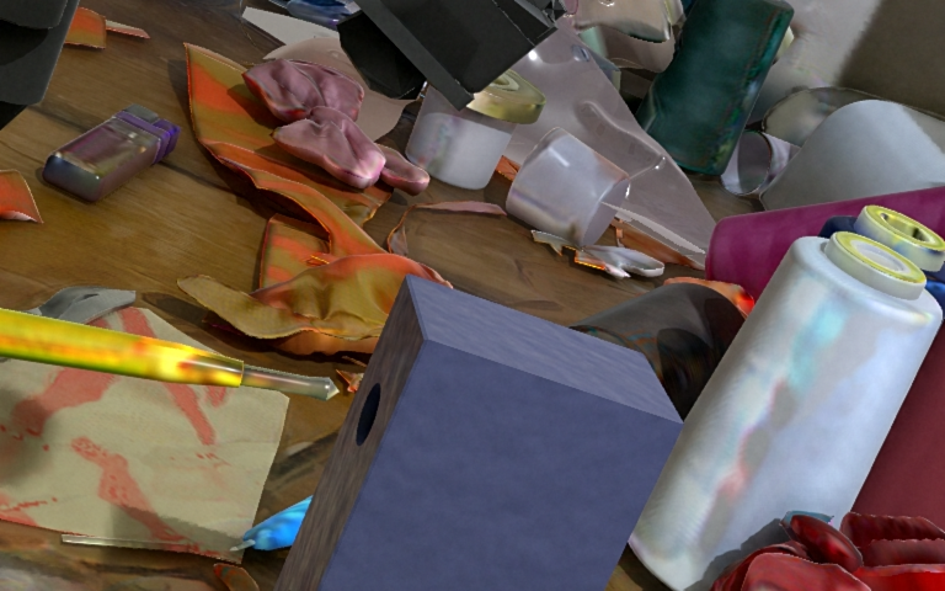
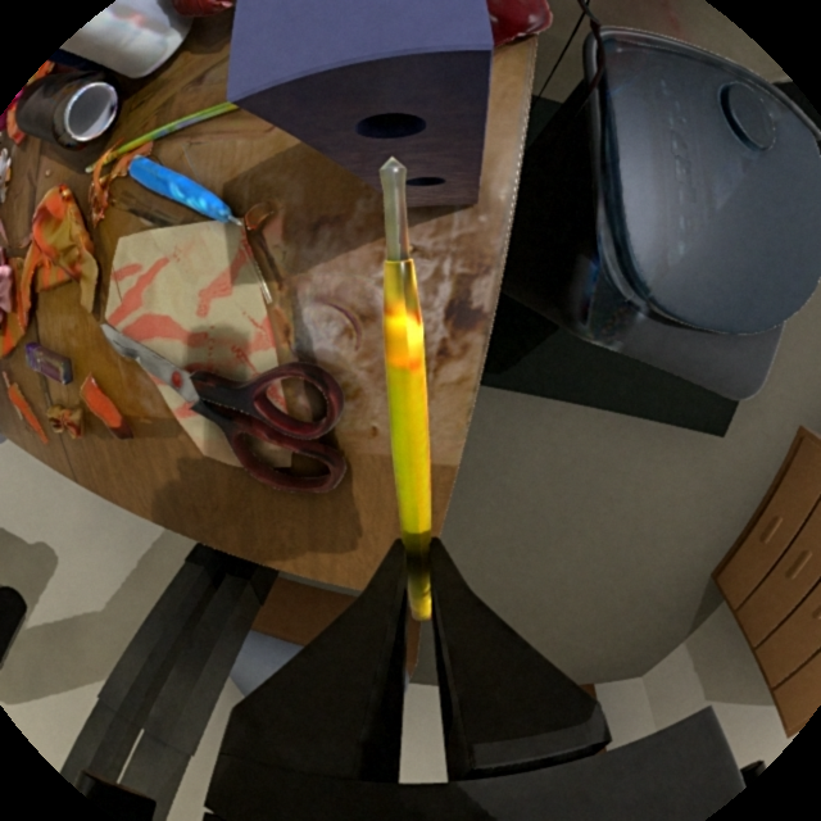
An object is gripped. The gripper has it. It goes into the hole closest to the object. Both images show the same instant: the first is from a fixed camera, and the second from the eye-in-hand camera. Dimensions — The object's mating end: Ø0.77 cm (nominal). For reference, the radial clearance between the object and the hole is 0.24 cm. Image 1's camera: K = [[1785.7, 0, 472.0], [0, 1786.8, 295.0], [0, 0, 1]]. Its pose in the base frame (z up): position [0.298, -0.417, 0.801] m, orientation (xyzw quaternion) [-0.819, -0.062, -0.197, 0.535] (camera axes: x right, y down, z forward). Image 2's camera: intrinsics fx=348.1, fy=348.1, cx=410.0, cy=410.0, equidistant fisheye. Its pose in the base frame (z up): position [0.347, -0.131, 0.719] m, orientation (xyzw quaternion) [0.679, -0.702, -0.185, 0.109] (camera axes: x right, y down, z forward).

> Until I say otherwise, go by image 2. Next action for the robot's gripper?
Tilt the object's rear end 9 deg nearer to the camera, pivoting on its leading end. Shift the object 2.8 mm further from the camera. Then slide it straight in.
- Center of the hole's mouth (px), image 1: x=368, y=414
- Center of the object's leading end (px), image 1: x=339, y=391
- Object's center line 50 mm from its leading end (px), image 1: x=68, y=344
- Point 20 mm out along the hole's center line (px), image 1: x=267, y=382
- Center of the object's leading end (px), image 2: x=391, y=156
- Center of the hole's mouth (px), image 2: x=390, y=126
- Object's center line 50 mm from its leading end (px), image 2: x=408, y=412
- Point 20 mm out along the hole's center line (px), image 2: x=396, y=231
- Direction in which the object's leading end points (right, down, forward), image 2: [-0.05, -0.84, -0.55]
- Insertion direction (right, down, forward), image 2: [-0.05, -0.91, -0.41]
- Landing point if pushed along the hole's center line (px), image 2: x=389, y=121
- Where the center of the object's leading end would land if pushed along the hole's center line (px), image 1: x=373, y=402
